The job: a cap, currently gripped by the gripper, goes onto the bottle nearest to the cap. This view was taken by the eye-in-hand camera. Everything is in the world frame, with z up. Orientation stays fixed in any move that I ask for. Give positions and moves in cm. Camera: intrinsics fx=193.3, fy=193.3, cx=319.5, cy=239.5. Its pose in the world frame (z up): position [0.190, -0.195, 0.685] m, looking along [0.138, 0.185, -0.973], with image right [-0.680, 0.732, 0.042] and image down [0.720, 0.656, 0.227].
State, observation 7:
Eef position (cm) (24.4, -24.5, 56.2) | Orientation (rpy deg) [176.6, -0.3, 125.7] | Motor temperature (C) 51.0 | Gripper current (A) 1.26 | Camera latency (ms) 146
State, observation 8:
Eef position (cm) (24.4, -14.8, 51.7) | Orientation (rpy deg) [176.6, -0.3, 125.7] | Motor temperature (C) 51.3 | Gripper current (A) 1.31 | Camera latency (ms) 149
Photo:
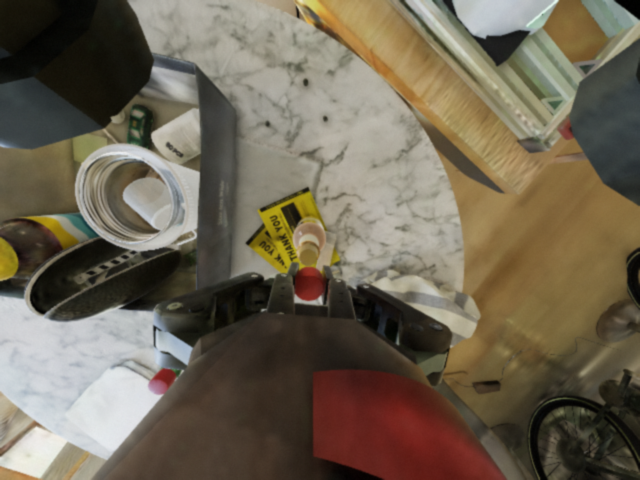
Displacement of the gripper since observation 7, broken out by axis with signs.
(0.0, 9.7, -4.5)
